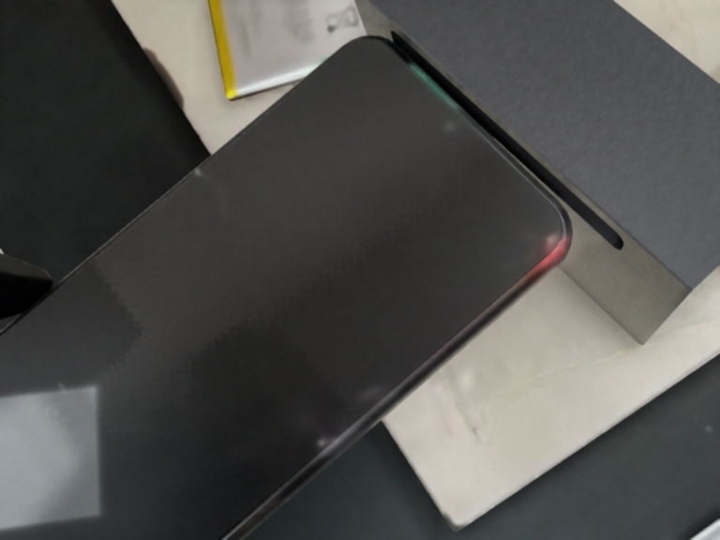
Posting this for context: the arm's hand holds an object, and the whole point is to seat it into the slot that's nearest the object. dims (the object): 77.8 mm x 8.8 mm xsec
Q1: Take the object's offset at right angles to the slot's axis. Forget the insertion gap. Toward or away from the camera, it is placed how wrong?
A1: Too much toward the camera
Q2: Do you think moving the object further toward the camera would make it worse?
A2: Yes
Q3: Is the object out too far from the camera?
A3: No
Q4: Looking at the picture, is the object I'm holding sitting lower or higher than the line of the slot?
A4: higher
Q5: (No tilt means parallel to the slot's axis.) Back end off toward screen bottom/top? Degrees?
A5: Toward screen top, 2.3°
